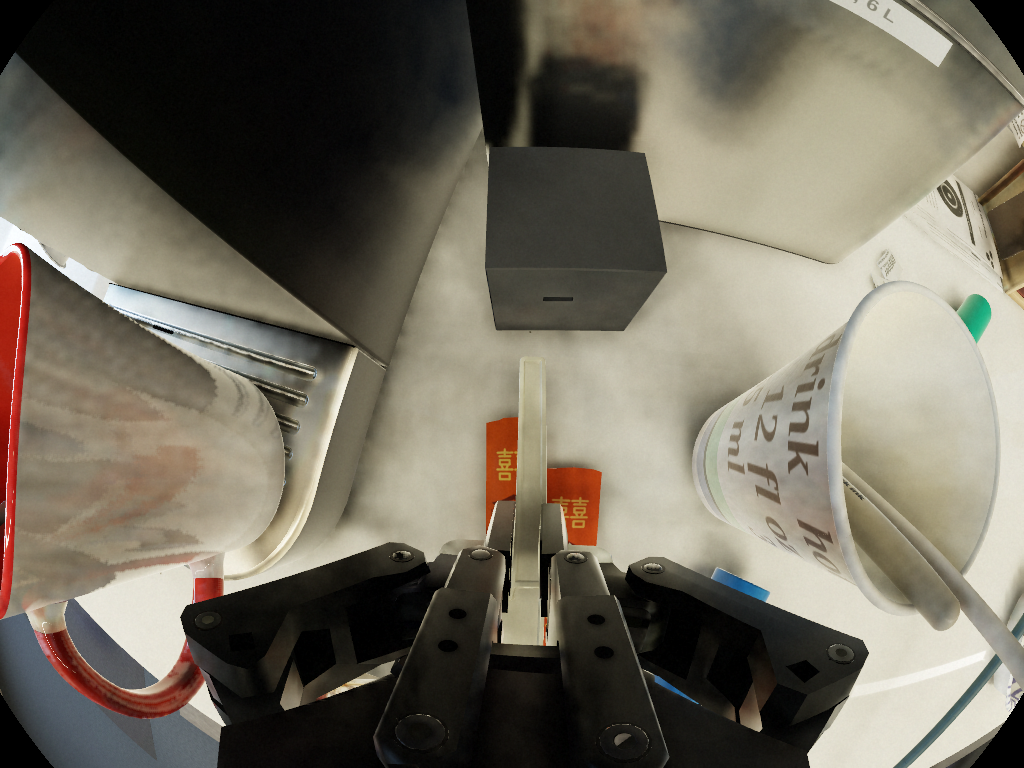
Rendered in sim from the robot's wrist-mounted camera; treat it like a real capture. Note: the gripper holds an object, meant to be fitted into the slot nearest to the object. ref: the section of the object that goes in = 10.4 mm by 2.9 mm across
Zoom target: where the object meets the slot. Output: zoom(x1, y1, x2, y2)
zoom(430, 250, 680, 500)
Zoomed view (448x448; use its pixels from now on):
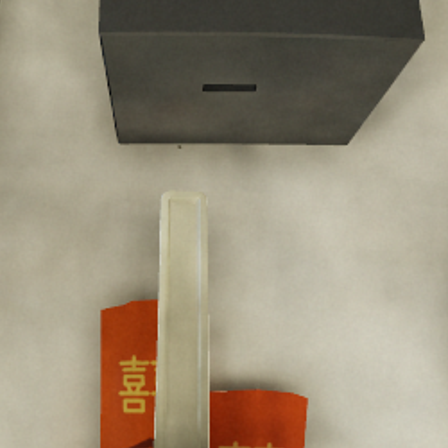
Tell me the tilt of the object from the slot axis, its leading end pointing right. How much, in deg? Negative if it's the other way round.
1
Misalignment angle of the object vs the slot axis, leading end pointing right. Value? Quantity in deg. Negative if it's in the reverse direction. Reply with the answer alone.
1
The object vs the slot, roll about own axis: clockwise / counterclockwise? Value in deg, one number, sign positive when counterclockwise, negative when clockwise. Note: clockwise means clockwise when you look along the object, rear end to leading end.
-1
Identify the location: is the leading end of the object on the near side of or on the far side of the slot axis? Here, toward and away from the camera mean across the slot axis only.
far side
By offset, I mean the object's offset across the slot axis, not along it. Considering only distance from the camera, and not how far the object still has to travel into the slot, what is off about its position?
It is too far from the camera
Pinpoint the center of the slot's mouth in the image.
(229, 88)
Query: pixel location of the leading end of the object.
(184, 192)
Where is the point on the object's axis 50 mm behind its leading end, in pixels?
(181, 438)
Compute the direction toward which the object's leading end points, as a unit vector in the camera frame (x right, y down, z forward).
[0.02, -0.98, 0.22]
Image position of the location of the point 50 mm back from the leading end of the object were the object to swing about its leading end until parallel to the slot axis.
(185, 437)
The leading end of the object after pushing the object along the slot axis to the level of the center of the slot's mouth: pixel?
(182, 92)
